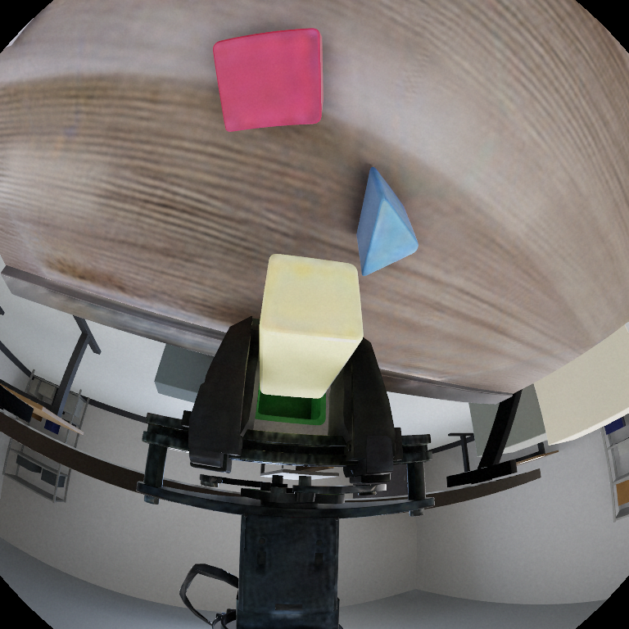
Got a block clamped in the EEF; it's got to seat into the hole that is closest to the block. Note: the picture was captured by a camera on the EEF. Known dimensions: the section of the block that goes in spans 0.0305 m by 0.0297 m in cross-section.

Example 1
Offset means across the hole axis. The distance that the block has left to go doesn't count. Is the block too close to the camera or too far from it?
Too far
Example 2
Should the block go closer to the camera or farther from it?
Closer
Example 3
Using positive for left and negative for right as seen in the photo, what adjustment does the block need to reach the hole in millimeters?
-1.6 mm
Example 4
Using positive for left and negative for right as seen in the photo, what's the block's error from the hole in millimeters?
+1.6 mm
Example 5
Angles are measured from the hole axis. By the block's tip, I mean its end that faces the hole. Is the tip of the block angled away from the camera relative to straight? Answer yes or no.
yes
